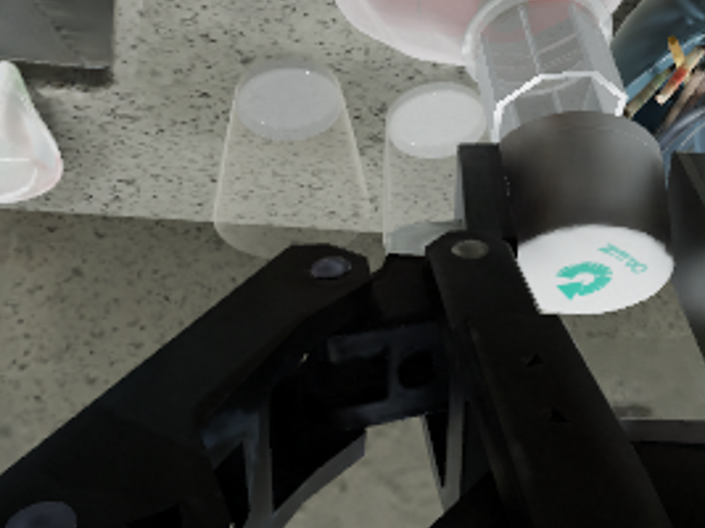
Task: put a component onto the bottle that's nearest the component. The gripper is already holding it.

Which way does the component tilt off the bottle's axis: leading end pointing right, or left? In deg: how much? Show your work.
Leading end at (573, 166)
20 mm back along its center line: (582, 257)
If it were straight, that would be at (600, 255)
The difference has a component of 17.3 px left
At about 5.77 px/mm, that's 17.3 / 5.77 = 3.0 mm
Its tail end leans asin(3.0 / 20) = 9° that way, so its leading end points right
Answer: 9° right
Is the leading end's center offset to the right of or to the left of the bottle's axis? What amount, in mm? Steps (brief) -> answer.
Leading end at (573, 166), bottle at (558, 118)
Gap along the axis ≈ 11.9 mm
Pushed straight on, it lands at (559, 119)
Its miss has a component of 1.2 px right
Scale that way ≈ 5.1 px/mm
Offset = 1.2 / 5.1 = 0.2 mm
Answer: 0.2 mm right
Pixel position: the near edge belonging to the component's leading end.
(557, 110)
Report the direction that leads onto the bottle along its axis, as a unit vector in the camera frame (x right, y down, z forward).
[-0.13, -0.72, 0.68]
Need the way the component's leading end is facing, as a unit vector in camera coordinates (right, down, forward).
[0.02, -0.74, 0.67]
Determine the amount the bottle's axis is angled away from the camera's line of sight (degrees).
50
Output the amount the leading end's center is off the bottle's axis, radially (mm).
0.4
